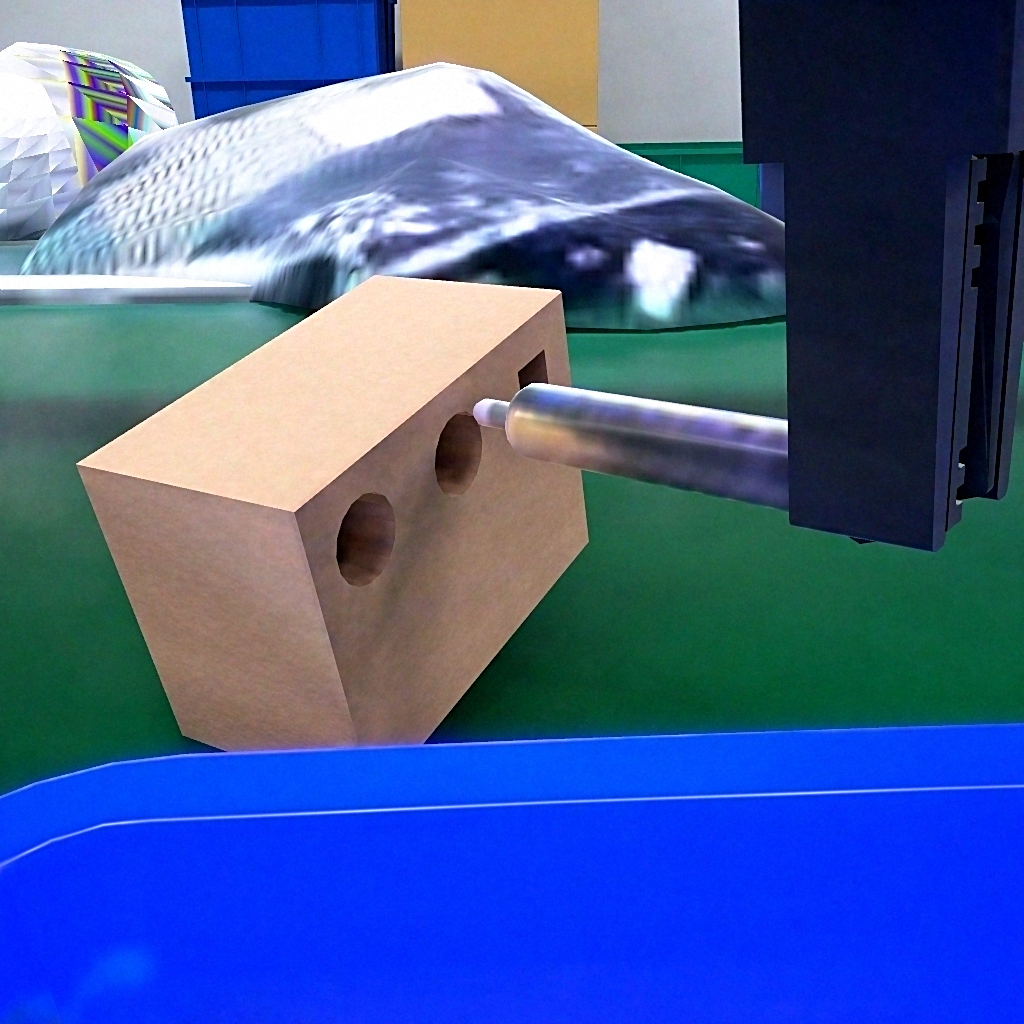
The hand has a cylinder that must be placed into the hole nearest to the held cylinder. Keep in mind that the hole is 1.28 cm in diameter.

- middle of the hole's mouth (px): (459, 454)
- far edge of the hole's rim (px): (481, 457)

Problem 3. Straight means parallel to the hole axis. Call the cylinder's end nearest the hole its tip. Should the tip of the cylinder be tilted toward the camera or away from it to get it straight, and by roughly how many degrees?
Toward the camera, 10°

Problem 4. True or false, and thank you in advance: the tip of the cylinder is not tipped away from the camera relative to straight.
False
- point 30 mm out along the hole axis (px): (645, 486)

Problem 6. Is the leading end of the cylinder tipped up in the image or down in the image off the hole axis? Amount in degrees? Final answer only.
up, 1°

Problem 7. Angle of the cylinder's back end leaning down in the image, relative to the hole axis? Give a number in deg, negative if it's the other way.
+1
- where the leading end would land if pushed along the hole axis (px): (466, 409)
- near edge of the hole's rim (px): (435, 451)

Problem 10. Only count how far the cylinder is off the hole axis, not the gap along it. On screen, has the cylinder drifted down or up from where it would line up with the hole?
Up

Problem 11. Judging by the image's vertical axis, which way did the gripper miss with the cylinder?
Up
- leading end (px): (478, 411)
